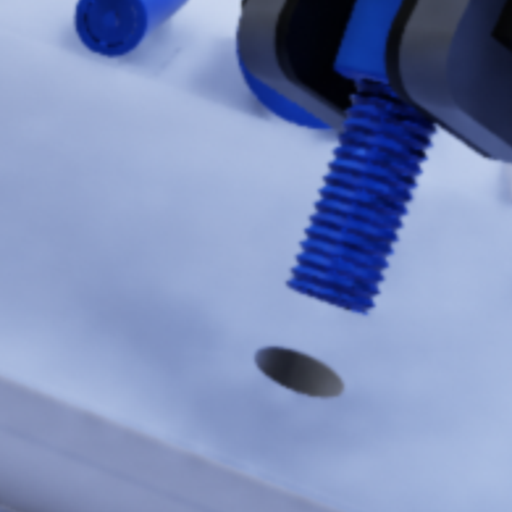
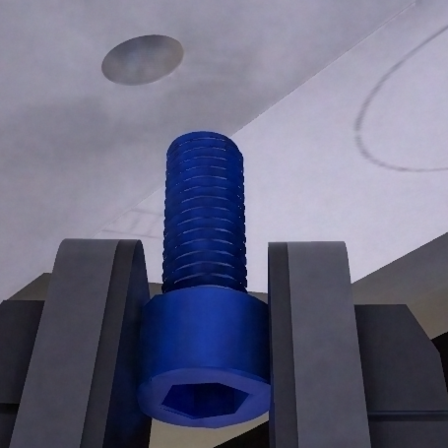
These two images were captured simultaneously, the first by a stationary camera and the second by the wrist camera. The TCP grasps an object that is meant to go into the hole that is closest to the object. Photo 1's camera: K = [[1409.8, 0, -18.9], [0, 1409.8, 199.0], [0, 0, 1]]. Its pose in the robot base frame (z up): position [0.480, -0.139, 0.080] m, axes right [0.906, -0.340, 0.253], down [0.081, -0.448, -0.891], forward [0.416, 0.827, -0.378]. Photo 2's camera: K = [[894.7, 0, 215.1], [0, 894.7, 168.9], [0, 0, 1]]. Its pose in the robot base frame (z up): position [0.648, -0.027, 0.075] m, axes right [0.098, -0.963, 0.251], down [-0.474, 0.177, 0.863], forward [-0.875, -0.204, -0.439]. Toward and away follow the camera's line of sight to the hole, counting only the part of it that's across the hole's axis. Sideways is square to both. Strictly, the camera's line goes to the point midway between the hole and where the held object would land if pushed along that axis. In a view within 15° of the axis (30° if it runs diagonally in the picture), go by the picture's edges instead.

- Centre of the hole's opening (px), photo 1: (299, 370)
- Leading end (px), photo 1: (327, 300)
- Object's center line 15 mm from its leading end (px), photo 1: (383, 146)
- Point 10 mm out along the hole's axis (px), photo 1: (334, 282)
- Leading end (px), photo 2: (204, 155)
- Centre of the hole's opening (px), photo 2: (143, 61)
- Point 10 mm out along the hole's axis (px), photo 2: (164, 140)
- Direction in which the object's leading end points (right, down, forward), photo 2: [-0.01, -0.78, 0.63]
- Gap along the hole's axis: 10.5 mm
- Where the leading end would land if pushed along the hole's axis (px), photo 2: (182, 76)
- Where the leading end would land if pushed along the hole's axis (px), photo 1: (289, 396)
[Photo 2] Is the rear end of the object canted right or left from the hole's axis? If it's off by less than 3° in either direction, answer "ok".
Left
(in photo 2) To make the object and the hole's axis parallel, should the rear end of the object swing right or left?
Right
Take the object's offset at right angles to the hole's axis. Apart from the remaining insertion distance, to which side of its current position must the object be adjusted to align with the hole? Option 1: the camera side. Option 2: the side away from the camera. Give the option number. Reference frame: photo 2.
1
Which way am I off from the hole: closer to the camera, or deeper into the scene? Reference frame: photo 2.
Deeper into the scene.
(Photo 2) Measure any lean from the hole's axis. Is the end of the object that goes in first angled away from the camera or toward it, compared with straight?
away
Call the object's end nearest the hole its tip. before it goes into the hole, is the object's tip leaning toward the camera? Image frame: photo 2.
no
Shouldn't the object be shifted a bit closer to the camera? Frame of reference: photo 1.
No
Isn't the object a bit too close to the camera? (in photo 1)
Yes
